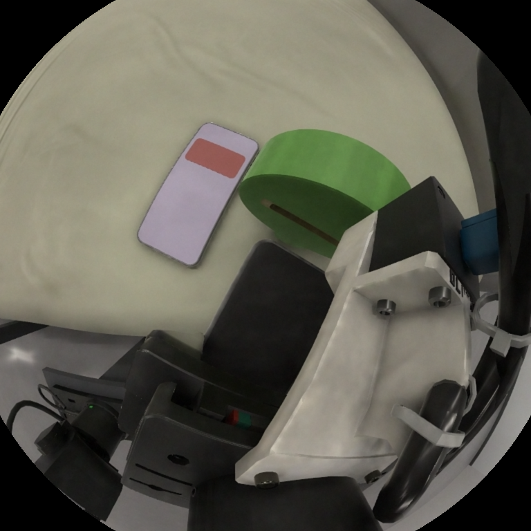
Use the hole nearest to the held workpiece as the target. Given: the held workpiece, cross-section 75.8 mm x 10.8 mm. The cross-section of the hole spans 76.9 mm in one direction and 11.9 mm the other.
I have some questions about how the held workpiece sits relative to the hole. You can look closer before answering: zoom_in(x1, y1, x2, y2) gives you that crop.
zoom_in(190, 170, 440, 420)
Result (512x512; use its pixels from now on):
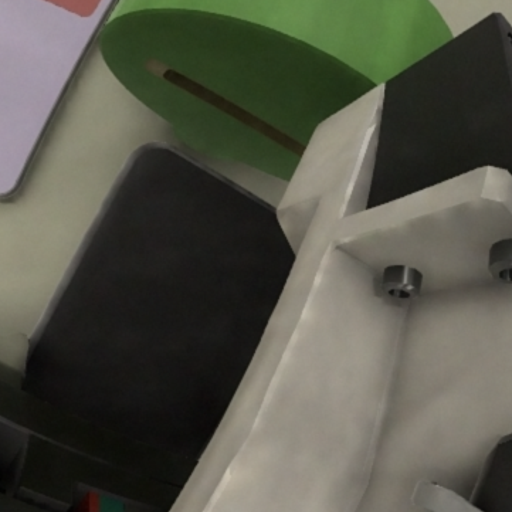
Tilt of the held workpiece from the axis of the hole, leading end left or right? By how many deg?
Right, 2.2°
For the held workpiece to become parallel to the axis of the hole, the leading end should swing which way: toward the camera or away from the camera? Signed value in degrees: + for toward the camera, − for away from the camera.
3.0
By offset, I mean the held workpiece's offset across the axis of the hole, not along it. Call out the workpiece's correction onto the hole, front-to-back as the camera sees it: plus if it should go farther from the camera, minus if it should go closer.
-4 mm
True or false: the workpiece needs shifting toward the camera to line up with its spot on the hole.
True
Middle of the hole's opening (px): (261, 126)
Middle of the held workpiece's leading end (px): (236, 185)
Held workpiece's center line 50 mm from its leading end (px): (169, 314)
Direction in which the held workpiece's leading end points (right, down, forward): [0.47, -0.87, 0.12]
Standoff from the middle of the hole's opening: 22 mm
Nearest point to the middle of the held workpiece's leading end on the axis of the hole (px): (236, 182)
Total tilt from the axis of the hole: 3.7°
